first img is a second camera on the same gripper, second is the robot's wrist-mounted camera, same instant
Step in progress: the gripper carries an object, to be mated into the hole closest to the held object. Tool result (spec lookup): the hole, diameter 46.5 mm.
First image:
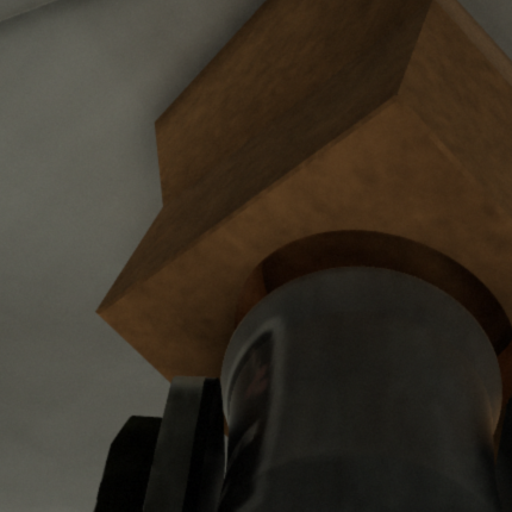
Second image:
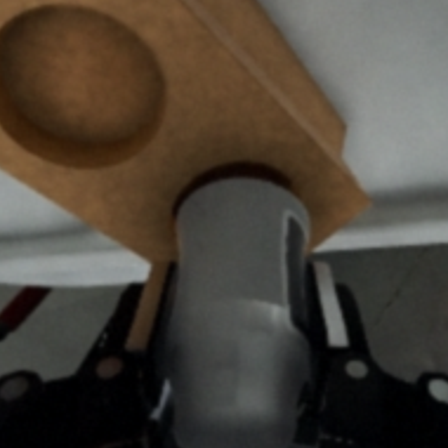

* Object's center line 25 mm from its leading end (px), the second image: [241, 287]
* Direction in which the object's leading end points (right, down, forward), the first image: [0.14, -0.41, 0.90]
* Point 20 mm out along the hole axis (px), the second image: [248, 257]

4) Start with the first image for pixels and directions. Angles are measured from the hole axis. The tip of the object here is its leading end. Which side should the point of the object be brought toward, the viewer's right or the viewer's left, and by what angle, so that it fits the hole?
The viewer's right, 9°

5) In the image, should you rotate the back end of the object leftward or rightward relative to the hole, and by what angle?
Leftward, 9°
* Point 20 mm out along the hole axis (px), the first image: [345, 433]
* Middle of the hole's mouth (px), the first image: [370, 348]

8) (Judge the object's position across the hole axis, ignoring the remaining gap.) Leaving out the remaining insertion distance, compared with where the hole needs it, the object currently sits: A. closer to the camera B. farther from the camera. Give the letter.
B
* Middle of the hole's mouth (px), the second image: [238, 220]
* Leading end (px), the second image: [243, 227]
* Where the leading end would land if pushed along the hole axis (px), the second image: [240, 215]
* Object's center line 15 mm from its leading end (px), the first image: [358, 442]
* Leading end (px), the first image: [358, 386]

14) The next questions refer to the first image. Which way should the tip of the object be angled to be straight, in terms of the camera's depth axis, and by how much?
Toward the camera, 12°

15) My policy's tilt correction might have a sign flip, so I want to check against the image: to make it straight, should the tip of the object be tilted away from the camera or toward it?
The tip should be tilted toward the camera.
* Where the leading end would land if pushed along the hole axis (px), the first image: [366, 358]
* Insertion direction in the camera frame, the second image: [-0.22, -0.56, 0.80]

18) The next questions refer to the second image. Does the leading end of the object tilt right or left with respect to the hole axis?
Right
